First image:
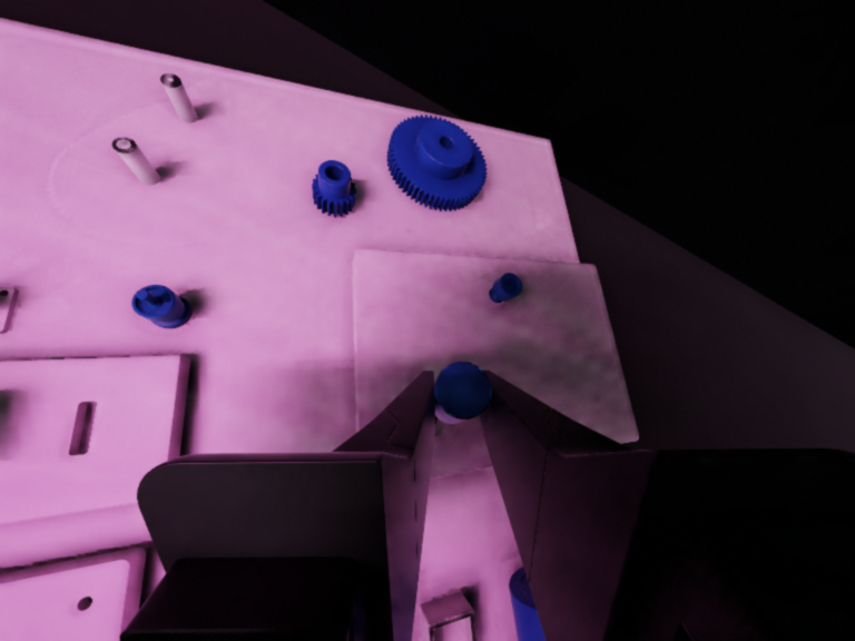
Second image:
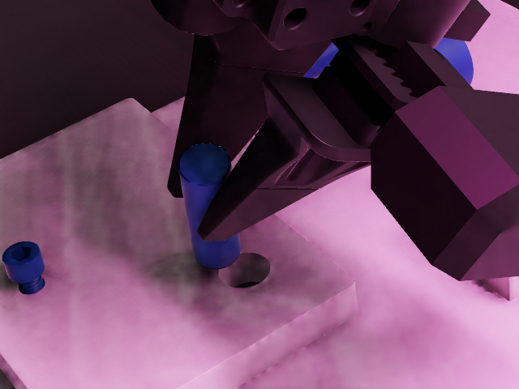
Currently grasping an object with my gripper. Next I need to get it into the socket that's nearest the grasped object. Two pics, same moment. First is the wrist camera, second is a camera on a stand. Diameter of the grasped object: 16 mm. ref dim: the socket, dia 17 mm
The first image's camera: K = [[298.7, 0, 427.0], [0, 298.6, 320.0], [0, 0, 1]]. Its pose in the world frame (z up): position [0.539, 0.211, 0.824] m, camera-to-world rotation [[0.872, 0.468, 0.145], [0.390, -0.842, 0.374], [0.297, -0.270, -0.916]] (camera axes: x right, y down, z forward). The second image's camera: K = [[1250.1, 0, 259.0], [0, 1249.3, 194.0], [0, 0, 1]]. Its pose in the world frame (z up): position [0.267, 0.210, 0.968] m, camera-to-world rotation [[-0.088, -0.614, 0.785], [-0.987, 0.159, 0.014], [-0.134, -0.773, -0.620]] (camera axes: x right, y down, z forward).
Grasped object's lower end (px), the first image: (450, 404)
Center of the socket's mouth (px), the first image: (429, 417)
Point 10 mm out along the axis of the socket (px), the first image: (436, 417)
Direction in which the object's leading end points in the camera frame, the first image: [0.00, 0.35, 0.94]
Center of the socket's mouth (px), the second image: (244, 269)
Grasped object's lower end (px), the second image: (216, 249)
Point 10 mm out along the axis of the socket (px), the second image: (240, 247)
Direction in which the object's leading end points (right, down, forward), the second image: [0.05, 0.56, 0.83]
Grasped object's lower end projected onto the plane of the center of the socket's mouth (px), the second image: (219, 263)
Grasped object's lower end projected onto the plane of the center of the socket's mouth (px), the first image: (445, 404)
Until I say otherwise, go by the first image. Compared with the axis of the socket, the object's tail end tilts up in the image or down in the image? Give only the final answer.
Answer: Up
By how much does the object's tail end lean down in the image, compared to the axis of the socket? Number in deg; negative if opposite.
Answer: -4
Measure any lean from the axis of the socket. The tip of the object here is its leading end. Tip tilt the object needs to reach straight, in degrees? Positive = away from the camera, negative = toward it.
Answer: -17°
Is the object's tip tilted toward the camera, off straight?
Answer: No.
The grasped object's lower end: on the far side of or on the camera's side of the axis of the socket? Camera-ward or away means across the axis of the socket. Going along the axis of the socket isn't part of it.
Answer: Far side
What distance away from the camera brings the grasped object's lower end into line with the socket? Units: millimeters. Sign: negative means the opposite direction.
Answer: -8
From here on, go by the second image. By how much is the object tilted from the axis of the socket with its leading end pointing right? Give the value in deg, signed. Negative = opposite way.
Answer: -2
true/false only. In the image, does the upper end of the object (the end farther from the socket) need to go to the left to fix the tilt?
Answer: true
